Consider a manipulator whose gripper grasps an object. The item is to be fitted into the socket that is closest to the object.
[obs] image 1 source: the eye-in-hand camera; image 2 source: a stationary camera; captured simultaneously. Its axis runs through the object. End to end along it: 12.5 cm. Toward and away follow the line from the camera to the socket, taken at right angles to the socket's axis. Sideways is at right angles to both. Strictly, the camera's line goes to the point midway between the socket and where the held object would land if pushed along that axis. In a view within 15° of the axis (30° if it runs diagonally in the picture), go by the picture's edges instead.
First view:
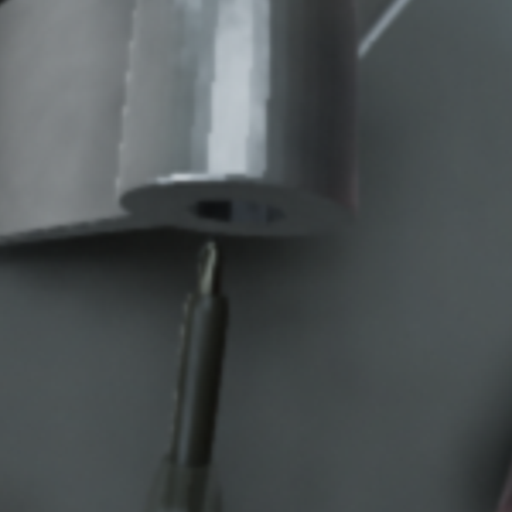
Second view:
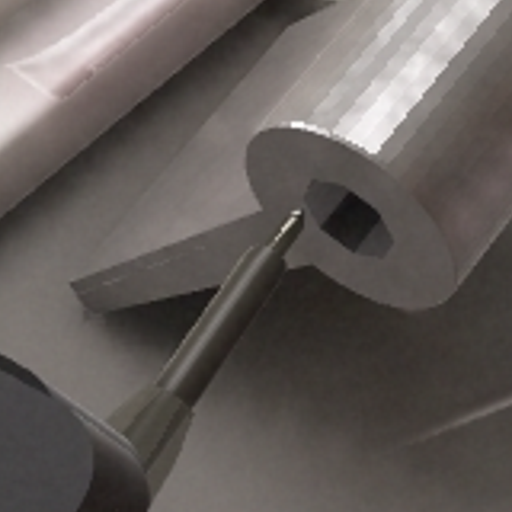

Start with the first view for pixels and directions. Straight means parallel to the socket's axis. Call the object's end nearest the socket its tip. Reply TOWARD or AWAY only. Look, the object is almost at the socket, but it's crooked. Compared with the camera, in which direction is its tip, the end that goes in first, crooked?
TOWARD

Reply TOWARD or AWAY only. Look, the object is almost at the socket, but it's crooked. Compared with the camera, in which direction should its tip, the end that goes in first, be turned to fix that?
AWAY

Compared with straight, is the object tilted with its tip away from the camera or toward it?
It's tilted with its tip toward the camera.

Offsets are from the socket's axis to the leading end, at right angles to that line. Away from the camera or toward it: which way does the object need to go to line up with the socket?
away

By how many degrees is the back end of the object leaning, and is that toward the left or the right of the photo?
2°, toward the left.

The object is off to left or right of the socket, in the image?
Left

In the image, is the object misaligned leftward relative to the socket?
Yes

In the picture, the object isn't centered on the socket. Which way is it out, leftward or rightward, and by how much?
Leftward, 2.5 mm
